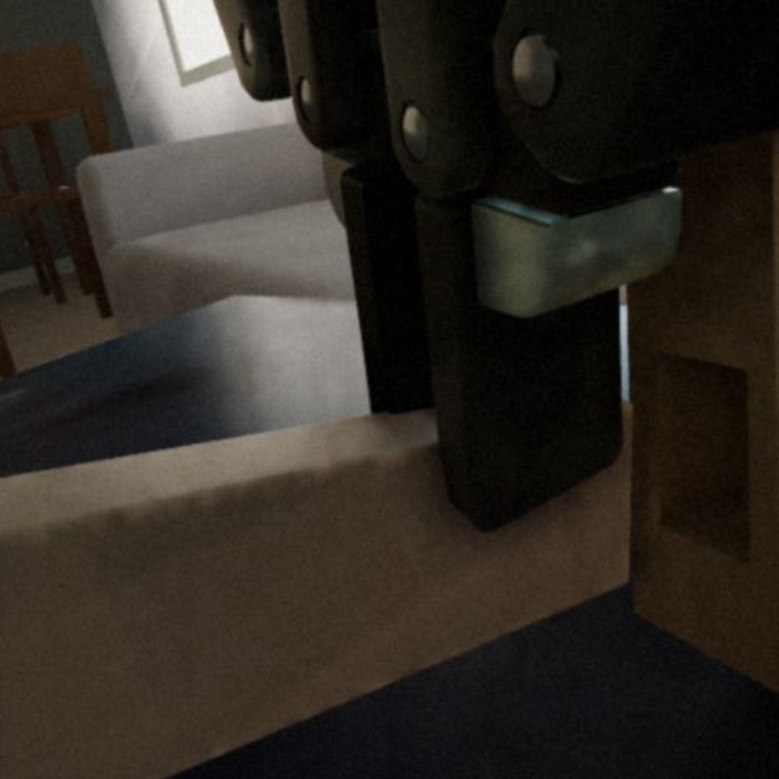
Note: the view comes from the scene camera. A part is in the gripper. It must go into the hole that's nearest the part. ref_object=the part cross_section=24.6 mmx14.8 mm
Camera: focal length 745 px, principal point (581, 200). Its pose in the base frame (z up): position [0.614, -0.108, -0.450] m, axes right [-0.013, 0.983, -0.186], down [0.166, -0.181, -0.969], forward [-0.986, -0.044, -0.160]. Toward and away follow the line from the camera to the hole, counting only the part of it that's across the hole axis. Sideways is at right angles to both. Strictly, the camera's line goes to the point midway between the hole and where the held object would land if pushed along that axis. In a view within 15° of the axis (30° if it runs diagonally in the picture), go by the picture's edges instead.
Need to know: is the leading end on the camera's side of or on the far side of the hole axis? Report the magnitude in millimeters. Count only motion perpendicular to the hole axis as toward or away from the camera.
14 mm to the far side
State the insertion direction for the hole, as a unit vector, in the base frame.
[-0.68, 0.70, -0.21]
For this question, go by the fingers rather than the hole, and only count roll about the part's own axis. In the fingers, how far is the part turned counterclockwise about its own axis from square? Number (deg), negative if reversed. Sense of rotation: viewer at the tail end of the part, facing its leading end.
10
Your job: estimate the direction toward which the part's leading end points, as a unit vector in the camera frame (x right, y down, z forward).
[0.77, 0.02, 0.64]
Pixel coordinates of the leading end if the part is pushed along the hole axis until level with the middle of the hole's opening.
(631, 462)
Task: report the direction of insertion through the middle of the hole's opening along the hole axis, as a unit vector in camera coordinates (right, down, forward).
[0.74, -0.03, 0.67]
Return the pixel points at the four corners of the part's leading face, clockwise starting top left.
(566, 379), (634, 401), (630, 584), (562, 544)
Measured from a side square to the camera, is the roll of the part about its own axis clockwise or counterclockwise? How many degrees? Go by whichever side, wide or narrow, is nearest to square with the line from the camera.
26 degrees clockwise
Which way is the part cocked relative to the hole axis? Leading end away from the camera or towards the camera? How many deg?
1 degree towards
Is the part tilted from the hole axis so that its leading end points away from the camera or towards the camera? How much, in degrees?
1 degree towards
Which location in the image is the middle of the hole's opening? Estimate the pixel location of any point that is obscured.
(701, 452)
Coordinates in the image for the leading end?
(596, 476)
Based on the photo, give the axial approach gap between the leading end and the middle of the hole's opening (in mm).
7
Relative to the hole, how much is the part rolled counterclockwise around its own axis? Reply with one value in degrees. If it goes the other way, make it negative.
-1
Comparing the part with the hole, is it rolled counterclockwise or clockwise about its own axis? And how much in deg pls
1 degree clockwise
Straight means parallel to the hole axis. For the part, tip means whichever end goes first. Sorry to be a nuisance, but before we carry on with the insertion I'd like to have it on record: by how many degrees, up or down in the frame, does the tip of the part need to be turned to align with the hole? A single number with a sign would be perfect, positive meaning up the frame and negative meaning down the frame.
+4°
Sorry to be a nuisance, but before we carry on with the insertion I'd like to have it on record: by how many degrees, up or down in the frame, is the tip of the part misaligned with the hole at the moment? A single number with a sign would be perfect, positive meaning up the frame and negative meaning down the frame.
-4°
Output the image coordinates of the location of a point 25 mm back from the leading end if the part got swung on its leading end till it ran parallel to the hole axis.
(445, 535)
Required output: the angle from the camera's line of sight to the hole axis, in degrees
43
